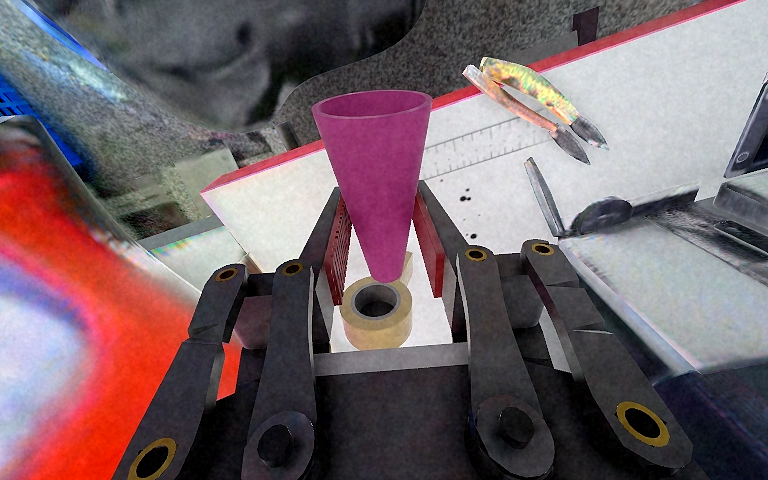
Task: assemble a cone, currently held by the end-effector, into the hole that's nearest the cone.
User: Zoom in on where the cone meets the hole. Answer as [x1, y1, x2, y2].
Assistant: [290, 110, 560, 380]
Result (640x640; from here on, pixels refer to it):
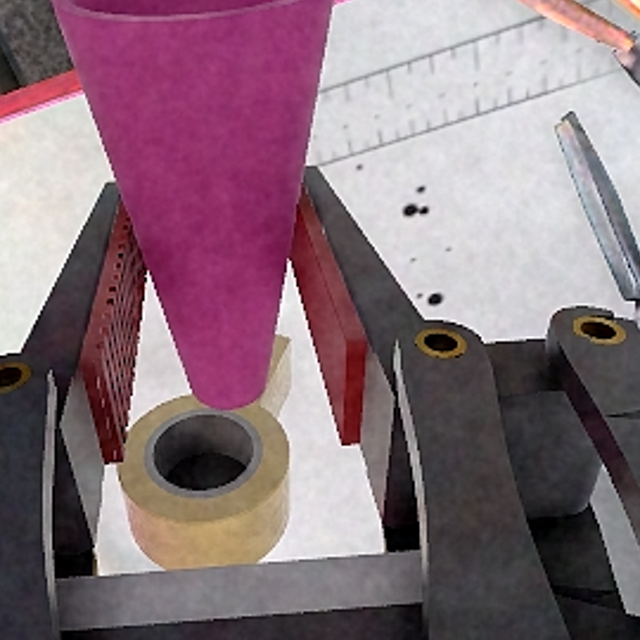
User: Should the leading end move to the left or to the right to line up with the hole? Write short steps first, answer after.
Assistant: Leading end at [228, 380], hole at [203, 449]
Gap along the axis ≈ 26.8 mm
Pushed straight in, it lands at [233, 448]
Its miss has a component of 30.7 px to the right
Scale that way ≈ 3.31 px/mm
Offset = 30.7 / 3.31 = 9.3 mm
Answer: Left
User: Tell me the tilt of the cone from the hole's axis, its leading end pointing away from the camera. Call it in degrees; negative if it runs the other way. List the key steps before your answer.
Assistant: Leading end at [228, 380]
50 mm back along its center line: [213, 226]
If it were straight, that would be at [215, 217]
The difference has a component of 7.9 px nearer to the camera
At about 1.95 px/mm, that's 7.9 / 1.95 = 4.1 mm
Its tail end leans asin(4.1 / 50) = 5° that way, so its leading end points further from the camera
Answer: 5
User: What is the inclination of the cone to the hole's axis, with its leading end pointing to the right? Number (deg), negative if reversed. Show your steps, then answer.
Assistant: Leading end at [228, 380]
50 mm back along its center line: [213, 226]
If it were straight, that would be at [215, 217]
The difference has a component of 3.5 px to the left
At about 4.35 px/mm, that's 3.5 / 4.35 = 0.8 mm
Its tail end leans asin(0.8 / 50) = 1° that way, so its leading end points to the right
Answer: 1
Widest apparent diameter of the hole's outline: 101 px
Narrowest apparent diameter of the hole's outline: 75 px
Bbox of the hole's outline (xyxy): [152, 414, 253, 490]
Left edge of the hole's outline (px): [152, 455]
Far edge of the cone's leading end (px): [225, 354]
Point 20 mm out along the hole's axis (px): [197, 401]
